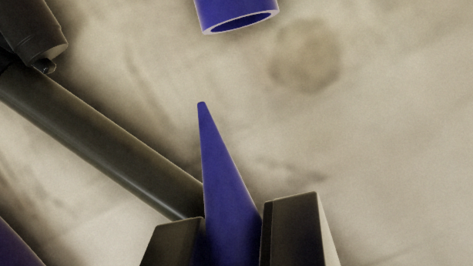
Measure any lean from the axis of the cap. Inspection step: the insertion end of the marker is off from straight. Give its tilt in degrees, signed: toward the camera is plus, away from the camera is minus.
-6°
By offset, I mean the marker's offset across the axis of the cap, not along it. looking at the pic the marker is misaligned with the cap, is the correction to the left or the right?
to the right
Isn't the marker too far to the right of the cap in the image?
No
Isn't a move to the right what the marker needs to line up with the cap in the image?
Yes
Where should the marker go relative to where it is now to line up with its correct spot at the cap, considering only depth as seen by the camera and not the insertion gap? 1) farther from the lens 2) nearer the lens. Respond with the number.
1
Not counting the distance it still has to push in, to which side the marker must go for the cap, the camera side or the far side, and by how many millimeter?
To the far side, 8 mm.
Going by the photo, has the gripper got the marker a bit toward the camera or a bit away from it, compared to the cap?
A bit toward the camera, 8 mm.
